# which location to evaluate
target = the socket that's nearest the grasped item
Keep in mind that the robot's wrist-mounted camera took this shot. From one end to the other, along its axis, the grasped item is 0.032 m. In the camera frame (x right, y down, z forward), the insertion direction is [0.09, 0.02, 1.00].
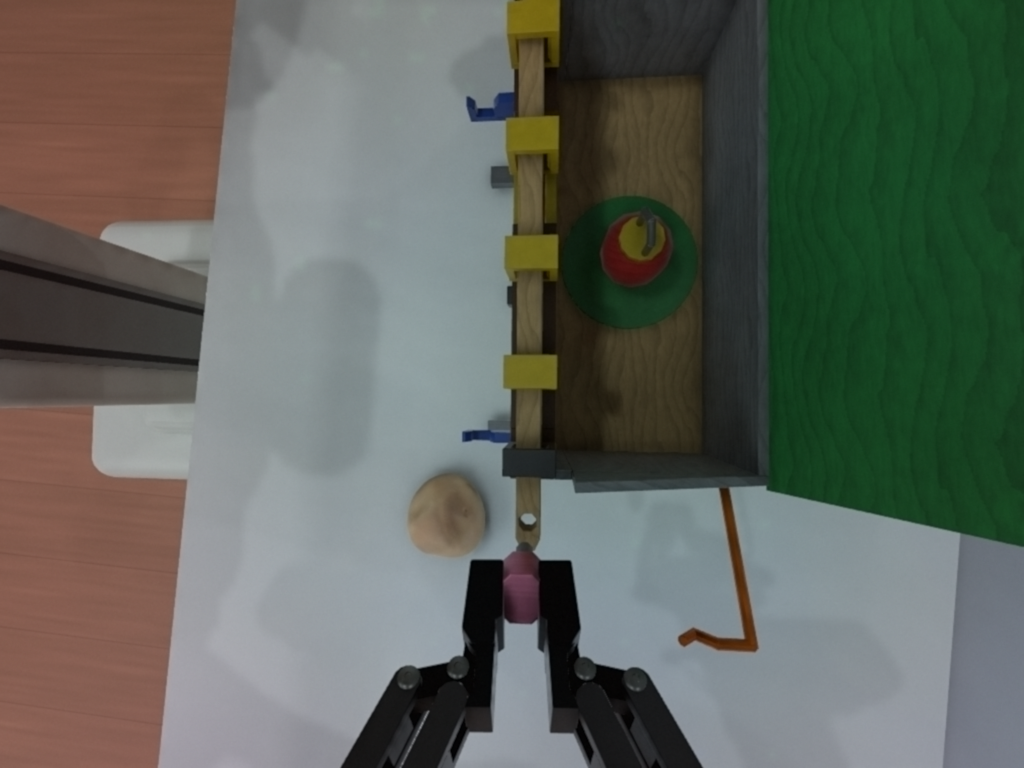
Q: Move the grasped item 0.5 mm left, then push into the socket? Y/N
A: No. Tilt the grasped item's rear end 3° left and 5° towards the camera, pivoting on its leading end. Then make that move, and push it straight in.
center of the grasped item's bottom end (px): [524, 545]
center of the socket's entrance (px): [527, 522]
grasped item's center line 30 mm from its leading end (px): [521, 595]
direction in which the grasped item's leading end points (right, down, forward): [0.06, -0.07, 1.00]
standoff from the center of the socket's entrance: 26.9 mm
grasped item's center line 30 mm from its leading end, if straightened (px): [517, 584]
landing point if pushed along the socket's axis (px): [529, 521]
